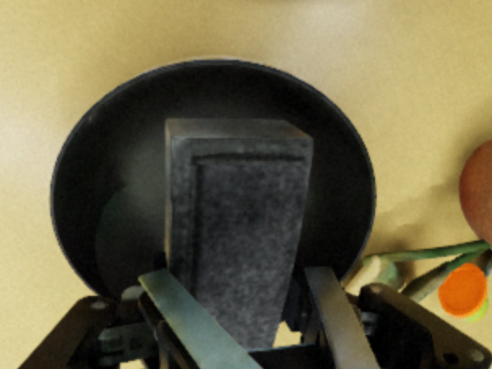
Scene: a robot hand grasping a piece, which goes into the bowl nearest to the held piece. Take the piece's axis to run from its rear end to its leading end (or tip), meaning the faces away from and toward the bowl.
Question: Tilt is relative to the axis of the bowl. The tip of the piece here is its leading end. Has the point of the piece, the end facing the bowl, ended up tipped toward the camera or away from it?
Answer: Away from it
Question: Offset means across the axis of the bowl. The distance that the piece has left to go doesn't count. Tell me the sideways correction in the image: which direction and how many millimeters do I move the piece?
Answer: Left, 2 mm
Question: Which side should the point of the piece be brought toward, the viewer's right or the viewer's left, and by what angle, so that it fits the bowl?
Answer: The viewer's right, 9°
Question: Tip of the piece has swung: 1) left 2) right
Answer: 1
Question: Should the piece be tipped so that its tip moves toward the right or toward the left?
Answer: Its tip should move toward the right.
